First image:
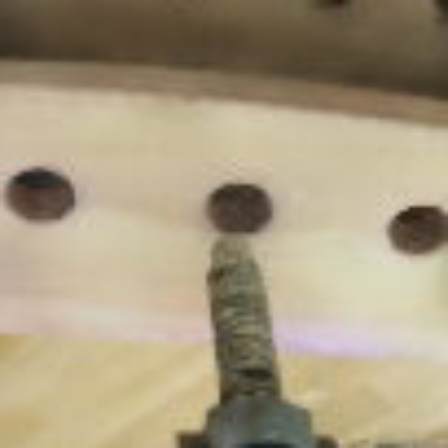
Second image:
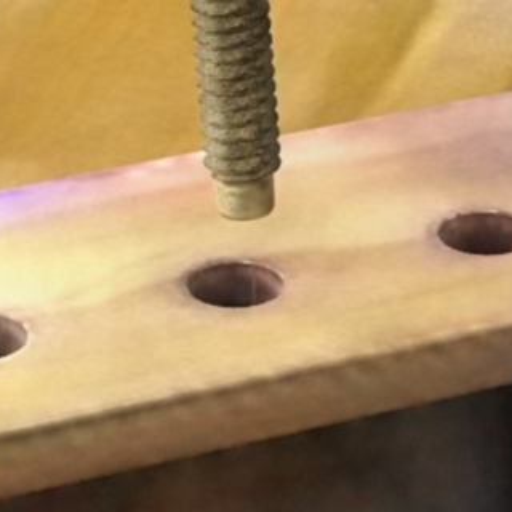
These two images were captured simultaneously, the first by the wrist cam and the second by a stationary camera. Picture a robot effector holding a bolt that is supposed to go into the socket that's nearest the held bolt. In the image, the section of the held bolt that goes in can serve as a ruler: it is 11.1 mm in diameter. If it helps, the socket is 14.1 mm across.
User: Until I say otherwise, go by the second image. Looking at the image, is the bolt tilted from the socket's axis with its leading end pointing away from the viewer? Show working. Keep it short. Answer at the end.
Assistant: If it were straight, the bolt would be seen about 63° from end-on
It's seen about 66° from end-on
Its rear end leans 66 - 63 = 3° away from the viewer, so its leading end points toward the viewer
Final answer: No
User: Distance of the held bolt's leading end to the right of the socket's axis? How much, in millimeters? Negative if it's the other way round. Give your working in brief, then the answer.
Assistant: Leading end at (246, 211), socket at (235, 283)
Gap along the axis ≈ 11.2 mm
Pushed straight in, it lands at (247, 278)
Its miss has a component of 11.5 px to the right
Scale that way ≈ 6.79 px/mm
Offset = 11.5 / 6.79 = 1.7 mm
Final answer: 1.7
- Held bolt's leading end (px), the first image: (231, 248)
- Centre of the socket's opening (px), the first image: (237, 210)
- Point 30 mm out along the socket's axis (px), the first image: (251, 314)
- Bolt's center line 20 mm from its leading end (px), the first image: (241, 326)
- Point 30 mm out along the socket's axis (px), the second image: (233, 99)
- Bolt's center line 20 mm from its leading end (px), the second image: (236, 84)
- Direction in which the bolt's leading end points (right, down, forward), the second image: [0.08, 0.90, 0.43]
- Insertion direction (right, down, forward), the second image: [0.02, 0.88, 0.48]
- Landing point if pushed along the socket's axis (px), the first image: (226, 211)
